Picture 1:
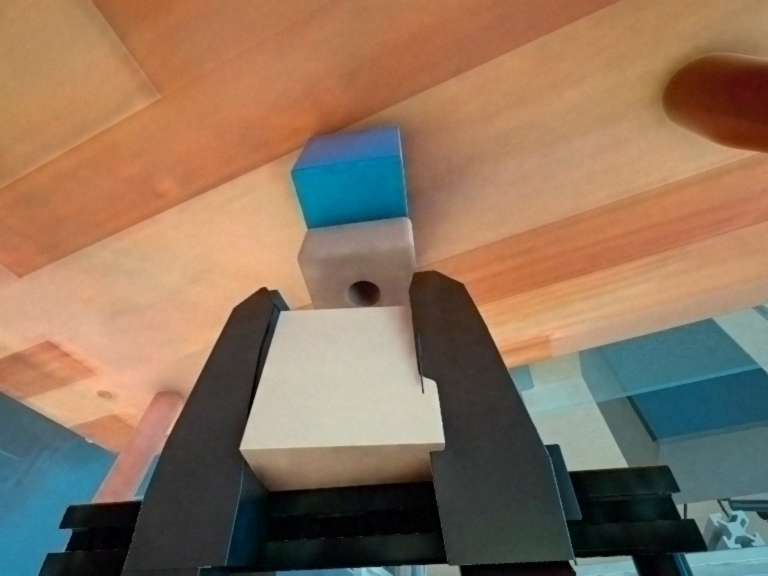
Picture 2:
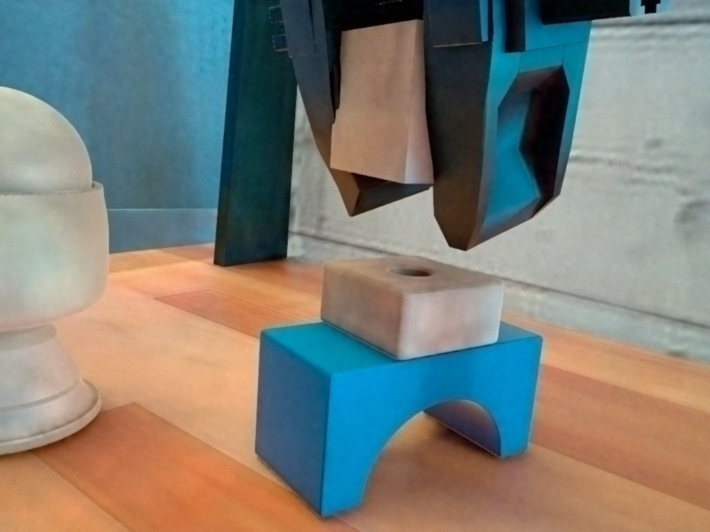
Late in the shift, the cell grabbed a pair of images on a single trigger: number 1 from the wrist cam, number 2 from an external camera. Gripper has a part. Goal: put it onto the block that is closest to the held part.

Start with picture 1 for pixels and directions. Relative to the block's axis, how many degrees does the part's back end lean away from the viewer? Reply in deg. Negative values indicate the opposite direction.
1
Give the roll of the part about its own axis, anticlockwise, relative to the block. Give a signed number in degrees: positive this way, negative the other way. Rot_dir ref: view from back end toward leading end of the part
-6
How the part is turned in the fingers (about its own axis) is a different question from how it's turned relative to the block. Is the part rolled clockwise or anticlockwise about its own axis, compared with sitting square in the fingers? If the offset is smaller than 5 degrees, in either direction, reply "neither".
Clockwise
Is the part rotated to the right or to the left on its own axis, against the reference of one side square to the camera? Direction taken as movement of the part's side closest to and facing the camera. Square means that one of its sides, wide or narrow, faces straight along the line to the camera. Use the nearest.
Left
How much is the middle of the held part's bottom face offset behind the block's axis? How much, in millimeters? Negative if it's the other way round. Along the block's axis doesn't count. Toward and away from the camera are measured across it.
0.2
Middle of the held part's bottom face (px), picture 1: (359, 353)
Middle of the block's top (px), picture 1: (363, 294)
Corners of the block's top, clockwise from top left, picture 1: (293, 256), (413, 241), (423, 326), (322, 336)
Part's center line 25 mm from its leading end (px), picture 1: (353, 465)
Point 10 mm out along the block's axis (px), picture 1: (361, 319)
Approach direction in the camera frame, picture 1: [0.01, -0.63, 0.78]
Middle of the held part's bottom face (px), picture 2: (420, 175)
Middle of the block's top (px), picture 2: (412, 270)
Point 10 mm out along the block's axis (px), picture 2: (416, 225)
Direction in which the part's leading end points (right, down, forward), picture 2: [-0.06, 0.97, 0.23]
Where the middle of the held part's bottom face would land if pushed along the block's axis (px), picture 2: (411, 270)
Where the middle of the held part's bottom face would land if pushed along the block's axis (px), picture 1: (363, 294)
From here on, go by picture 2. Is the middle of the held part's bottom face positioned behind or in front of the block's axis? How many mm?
In front, 0.2 mm
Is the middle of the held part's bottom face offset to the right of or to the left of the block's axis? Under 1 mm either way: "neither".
neither
